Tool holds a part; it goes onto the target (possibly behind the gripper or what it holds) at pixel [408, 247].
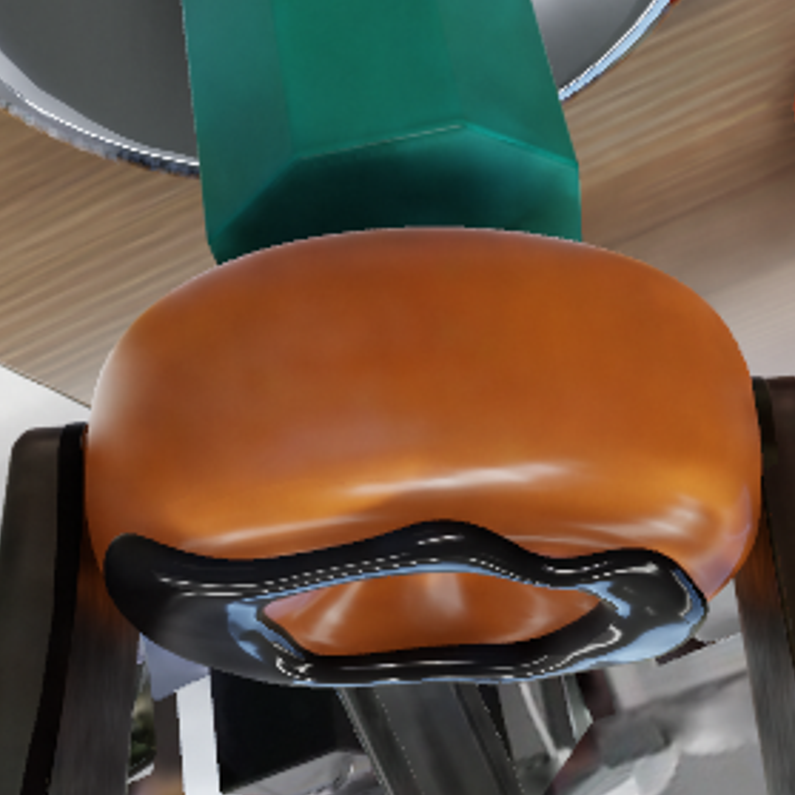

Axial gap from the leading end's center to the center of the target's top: 12.7 mm
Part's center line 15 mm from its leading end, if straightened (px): (454,495)
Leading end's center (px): (427,355)
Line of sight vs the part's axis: 63°

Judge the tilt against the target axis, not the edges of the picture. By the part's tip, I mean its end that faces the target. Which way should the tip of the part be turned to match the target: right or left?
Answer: Left

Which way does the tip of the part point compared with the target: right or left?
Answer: Right
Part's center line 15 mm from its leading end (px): (432,499)
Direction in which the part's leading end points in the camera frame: [-0.10, -0.84, 0.53]
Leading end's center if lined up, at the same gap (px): (429,354)

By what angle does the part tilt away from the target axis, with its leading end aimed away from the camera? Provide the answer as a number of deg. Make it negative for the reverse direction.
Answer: -1

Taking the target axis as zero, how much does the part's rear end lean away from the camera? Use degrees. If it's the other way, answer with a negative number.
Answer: +1
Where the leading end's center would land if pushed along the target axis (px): (406,249)
